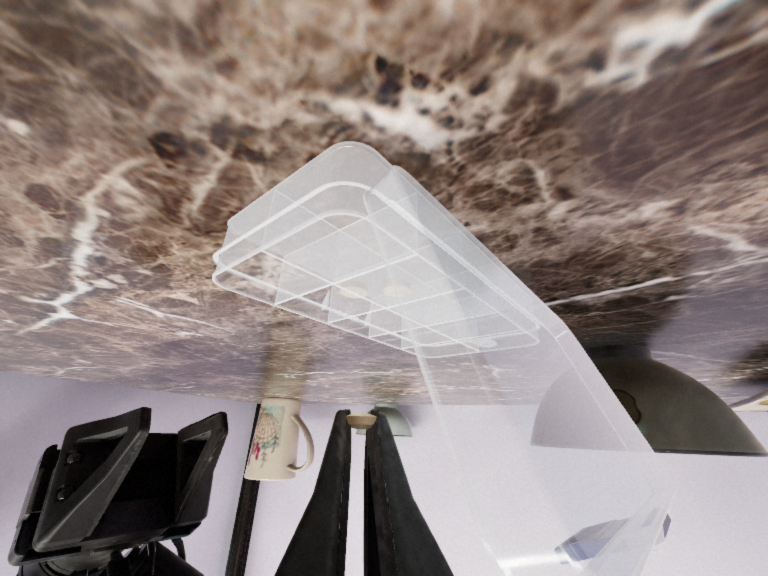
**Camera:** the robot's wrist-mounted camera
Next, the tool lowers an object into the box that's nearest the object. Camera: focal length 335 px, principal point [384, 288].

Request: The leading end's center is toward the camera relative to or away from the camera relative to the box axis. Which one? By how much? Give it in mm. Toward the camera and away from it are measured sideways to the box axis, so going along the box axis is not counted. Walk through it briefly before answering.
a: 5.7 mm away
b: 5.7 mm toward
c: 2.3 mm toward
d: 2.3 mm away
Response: Leading end at [361, 412], box at [376, 324]
Gap along the axis ≈ 33.5 mm
Pushed straight in, it lands at [366, 326]
Its miss has a component of 1.7 px away from the camera
Scale that way ≈ 0.74 px/mm
Offset = 1.7 / 0.74 = 2.3 mm
So: d
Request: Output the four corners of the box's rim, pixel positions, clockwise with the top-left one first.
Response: [328, 323], [385, 308], [423, 326], [368, 337]
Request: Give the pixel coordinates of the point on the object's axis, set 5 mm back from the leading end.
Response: [360, 427]
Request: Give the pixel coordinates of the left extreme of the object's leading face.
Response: [345, 412]
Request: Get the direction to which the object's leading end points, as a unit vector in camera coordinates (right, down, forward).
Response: [0.02, -0.92, 0.40]
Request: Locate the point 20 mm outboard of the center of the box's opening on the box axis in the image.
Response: [373, 374]
